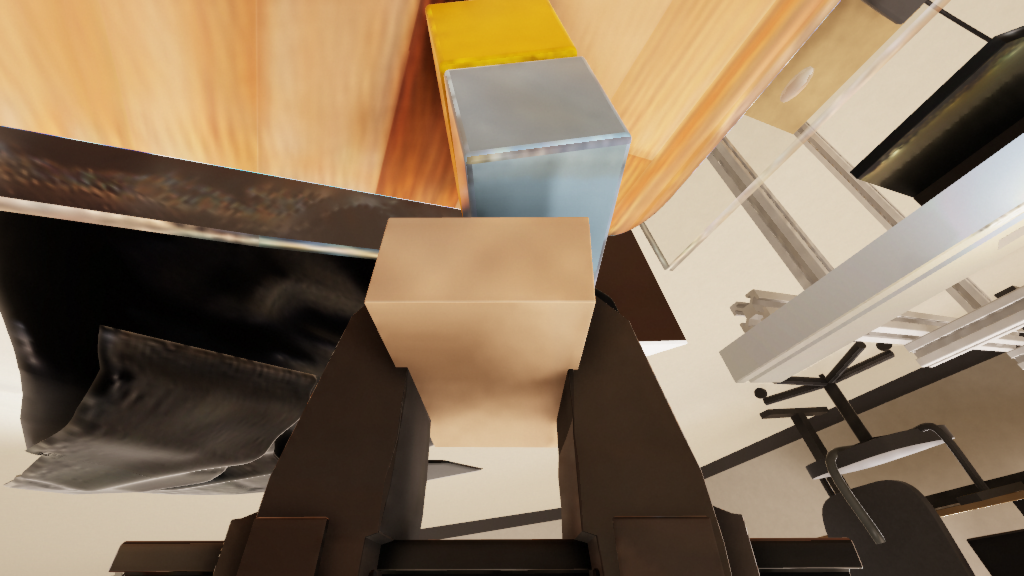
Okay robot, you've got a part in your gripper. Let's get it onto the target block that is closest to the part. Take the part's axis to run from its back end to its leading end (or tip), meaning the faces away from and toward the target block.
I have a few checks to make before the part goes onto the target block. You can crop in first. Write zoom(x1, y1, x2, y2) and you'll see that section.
zoom(240, 0, 800, 560)
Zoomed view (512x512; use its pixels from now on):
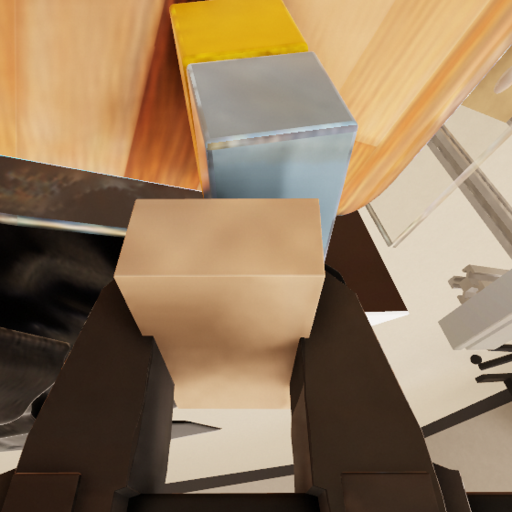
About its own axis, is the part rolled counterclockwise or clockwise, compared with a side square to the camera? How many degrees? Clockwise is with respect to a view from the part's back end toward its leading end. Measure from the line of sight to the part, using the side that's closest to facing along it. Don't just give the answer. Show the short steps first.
Across its leading end, its midline runs from (167, 296) to (300, 297)
Square to the camera, that would run from (166, 294) to (299, 298)
So it's rolled about 3° counterclockwise
Final answer: Counterclockwise, 3°
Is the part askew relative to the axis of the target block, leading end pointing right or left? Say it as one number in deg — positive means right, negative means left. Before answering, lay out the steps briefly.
Leading end at (233, 296)
10 mm back along its center line: (232, 338)
If it were straight, that would be at (242, 338)
The difference has a component of 9.8 px left
At about 4.9 px/mm, that's 9.8 / 4.9 = 2.0 mm
Its back end leans asin(2.0 / 10) = 12° that way, so its leading end points right
Final answer: 12
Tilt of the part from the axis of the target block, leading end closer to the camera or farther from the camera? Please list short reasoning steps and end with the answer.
Leading end at (233, 296)
10 mm back along its center line: (232, 338)
If it were straight, that would be at (242, 338)
The difference has a component of 0.9 px closer to the camera
At about 2.15 px/mm, that's 0.9 / 2.15 = 0.4 mm
Its back end leans asin(0.4 / 10) = 2° that way, so its leading end points farther from the camera
Final answer: Farther
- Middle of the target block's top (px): (276, 241)
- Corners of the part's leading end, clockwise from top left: (135, 197), (319, 197), (289, 353), (185, 353)
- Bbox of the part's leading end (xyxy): [135, 197, 319, 353]
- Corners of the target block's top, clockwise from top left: (203, 143), (362, 122), (318, 296), (223, 313)
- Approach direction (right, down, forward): [-0.20, -0.79, 0.58]
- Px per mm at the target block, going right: 4.2
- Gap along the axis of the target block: 12.5 mm
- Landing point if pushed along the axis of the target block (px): (224, 252)
